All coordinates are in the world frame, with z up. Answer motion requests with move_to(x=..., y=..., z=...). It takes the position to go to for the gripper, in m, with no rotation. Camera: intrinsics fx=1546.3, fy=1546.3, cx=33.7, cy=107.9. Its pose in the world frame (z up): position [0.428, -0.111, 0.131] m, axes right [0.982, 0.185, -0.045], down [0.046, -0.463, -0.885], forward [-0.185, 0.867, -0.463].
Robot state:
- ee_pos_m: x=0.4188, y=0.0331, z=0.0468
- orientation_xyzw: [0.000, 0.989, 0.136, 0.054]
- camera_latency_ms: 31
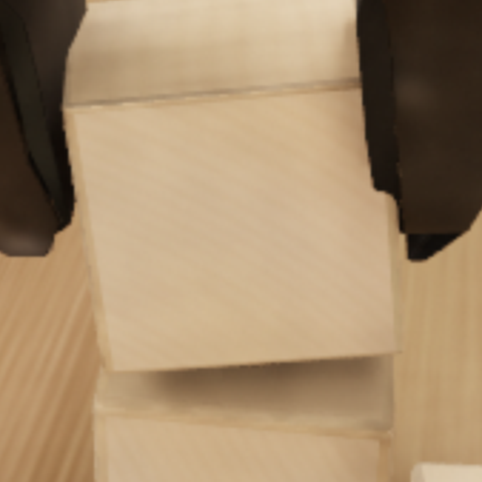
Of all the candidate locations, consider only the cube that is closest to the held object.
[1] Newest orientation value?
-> [0.000, 0.989, 0.136, 0.054]

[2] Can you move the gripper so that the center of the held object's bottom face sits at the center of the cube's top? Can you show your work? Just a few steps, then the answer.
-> Now at x=0.4188, y=0.0331, z=0.0468
Move by x=0.0009, y=-0.0001, z=-0.0054
x: 0.4188 + 0.0009 = 0.4197
y: 0.0331 - 0.0001 = 0.0330
z: 0.0468 - 0.0054 = 0.0414
Answer: move_to(x=0.4197, y=0.0330, z=0.0414)
